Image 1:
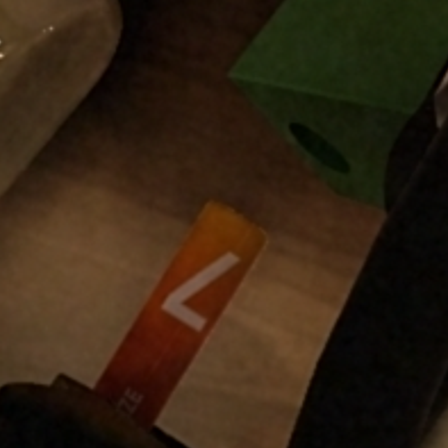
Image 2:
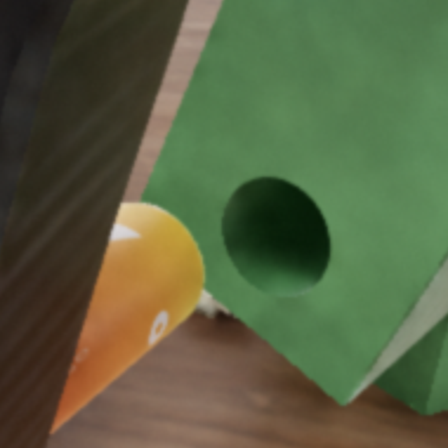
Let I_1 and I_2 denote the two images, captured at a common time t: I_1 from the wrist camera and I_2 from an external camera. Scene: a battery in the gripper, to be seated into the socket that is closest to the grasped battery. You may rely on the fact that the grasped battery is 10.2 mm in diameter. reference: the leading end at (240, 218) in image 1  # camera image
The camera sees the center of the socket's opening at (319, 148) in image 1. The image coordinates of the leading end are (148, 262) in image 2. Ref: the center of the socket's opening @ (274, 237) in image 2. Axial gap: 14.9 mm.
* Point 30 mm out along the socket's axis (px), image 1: (187, 315)
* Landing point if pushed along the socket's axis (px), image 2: (247, 215)
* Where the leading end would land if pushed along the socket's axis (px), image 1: (306, 134)
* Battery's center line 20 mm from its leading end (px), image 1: (164, 339)

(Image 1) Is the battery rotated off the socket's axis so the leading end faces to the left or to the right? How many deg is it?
6 deg left

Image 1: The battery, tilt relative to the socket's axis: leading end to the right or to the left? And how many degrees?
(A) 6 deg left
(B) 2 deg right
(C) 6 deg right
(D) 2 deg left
A

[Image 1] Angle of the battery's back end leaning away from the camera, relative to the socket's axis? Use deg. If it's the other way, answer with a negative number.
4

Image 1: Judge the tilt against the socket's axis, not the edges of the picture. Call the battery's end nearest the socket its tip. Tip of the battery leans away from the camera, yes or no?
No
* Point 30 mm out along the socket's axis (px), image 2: (44, 359)

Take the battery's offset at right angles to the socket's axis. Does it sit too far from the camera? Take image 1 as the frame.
No.

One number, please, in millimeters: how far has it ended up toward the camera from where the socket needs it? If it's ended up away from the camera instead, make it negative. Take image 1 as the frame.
+2 mm

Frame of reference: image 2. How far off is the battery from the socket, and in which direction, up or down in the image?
3 mm up
